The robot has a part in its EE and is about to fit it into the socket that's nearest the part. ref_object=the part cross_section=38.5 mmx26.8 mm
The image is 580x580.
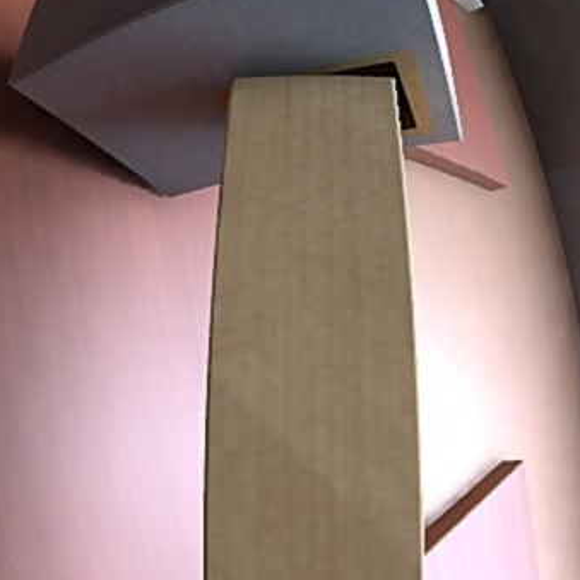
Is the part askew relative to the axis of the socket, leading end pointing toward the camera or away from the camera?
Away
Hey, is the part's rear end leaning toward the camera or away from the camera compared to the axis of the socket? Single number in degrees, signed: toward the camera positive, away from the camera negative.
+6
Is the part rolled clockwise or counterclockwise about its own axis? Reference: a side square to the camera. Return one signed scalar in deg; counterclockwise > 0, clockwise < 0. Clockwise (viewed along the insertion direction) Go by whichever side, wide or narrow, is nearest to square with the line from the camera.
0
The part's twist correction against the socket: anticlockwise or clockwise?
The twist correction is anticlockwise.
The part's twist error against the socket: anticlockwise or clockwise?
The twist error is clockwise.
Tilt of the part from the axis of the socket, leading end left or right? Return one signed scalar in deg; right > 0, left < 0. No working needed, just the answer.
+1
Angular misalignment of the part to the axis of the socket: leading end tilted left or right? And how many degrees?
Right, 1°
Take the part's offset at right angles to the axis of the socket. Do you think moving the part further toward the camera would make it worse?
Yes
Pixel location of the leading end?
[312, 110]
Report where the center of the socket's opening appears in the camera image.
[329, 110]
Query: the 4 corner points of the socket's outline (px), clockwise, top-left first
[232, 97], [394, 60], [417, 128], [277, 153]
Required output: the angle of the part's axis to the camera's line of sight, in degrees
46°
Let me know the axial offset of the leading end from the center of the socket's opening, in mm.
3.6 mm
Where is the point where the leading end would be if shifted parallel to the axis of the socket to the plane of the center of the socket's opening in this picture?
[312, 100]
